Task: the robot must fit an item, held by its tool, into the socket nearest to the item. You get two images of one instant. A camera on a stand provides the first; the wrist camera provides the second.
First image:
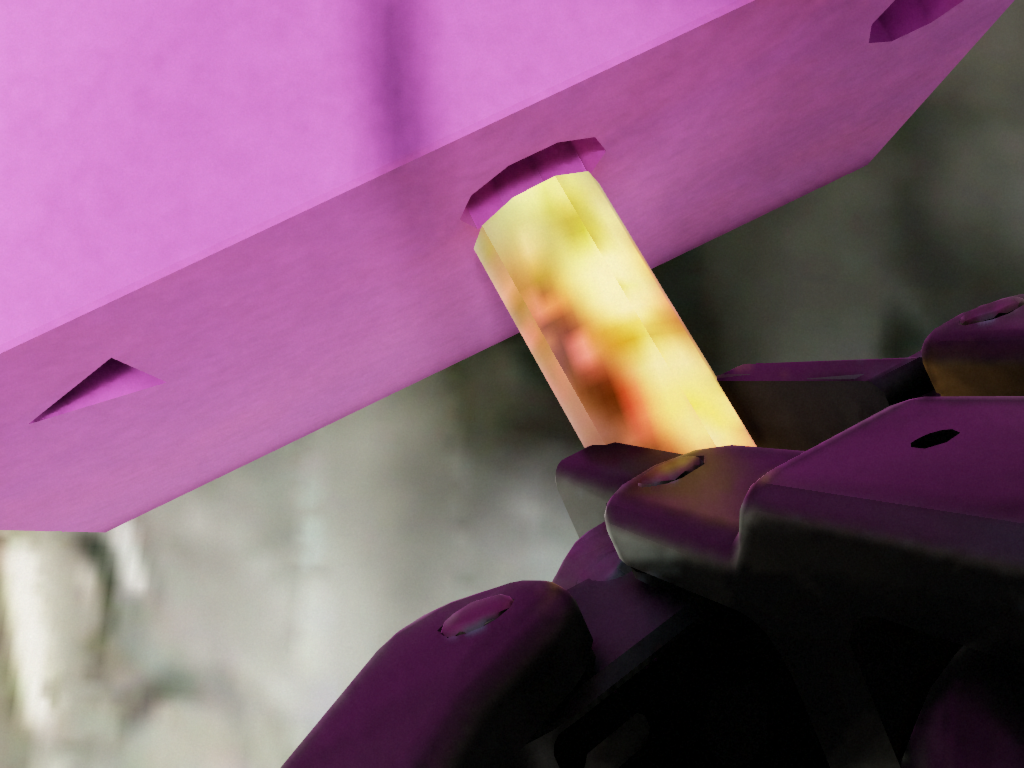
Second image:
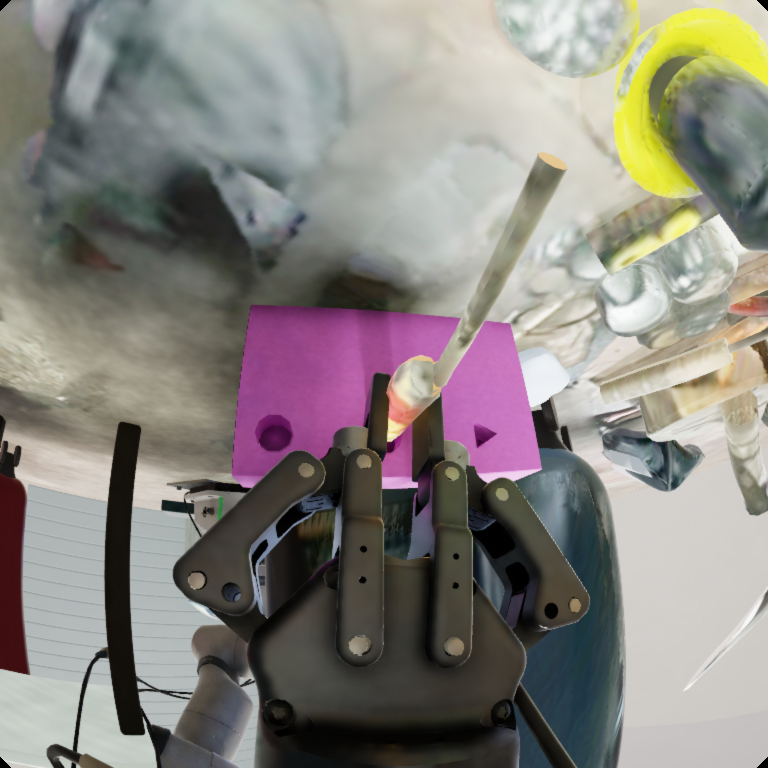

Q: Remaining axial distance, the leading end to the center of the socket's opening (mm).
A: 2.0 mm

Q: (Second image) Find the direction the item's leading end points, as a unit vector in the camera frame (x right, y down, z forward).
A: [-0.16, 0.37, 0.91]

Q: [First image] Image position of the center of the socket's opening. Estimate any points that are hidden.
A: [533, 185]

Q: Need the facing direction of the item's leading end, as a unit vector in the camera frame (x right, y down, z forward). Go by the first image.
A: [-0.47, -0.86, 0.21]

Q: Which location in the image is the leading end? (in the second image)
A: [385, 425]

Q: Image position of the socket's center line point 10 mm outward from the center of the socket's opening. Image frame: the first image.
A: [570, 256]

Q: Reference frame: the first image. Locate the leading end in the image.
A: [535, 214]

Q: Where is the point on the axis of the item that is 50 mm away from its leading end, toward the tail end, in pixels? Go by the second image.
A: [406, 391]

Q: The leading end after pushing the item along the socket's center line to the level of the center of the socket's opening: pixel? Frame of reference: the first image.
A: [528, 200]

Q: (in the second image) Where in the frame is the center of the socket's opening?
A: [384, 434]

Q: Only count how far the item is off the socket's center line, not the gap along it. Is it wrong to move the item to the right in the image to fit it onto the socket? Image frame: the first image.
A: No

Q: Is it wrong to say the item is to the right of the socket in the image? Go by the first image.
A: Yes

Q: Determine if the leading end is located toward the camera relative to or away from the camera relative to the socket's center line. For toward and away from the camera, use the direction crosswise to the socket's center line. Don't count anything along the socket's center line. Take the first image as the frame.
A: Away

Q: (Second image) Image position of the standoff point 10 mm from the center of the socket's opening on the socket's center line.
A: [388, 428]

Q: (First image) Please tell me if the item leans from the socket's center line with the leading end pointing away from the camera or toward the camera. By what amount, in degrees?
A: Away, 3.2°

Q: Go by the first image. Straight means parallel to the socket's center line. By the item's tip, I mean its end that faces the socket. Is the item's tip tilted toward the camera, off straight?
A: No.

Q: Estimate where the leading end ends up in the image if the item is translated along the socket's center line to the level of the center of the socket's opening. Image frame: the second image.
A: [384, 426]

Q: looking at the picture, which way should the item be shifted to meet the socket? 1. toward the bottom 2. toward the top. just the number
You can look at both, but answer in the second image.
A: 1

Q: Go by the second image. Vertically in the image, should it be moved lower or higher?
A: Lower
